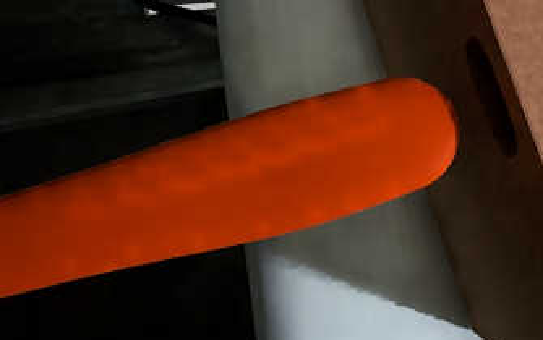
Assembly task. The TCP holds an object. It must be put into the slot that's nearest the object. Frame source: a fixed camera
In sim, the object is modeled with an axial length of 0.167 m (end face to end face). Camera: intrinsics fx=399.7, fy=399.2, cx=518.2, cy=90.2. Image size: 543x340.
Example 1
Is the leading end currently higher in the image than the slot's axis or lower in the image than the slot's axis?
lower
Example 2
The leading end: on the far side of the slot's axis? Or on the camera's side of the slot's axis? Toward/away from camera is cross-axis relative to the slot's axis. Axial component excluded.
far side
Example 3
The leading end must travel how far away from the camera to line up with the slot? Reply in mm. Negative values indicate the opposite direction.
-4.5
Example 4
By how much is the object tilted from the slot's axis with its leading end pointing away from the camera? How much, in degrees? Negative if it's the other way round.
-6.5
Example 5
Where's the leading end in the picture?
(455,116)
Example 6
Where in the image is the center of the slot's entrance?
(490,97)
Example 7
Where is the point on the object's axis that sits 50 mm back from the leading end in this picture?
(154,210)
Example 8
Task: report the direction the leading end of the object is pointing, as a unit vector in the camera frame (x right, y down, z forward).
[0.88, -0.27, 0.39]
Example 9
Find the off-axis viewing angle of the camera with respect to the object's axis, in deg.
76.6 deg
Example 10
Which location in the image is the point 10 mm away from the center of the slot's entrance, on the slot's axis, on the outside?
(445,111)
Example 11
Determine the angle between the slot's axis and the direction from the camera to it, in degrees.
64.6 deg
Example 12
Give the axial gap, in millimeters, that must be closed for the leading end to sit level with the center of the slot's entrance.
6.9 mm
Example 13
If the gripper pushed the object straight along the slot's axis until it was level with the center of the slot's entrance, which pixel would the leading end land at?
(484,107)
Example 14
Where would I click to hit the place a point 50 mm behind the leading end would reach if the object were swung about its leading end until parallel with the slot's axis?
(139,217)
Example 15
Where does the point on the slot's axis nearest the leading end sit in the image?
(460,106)
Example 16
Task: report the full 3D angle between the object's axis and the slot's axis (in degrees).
6.5 deg
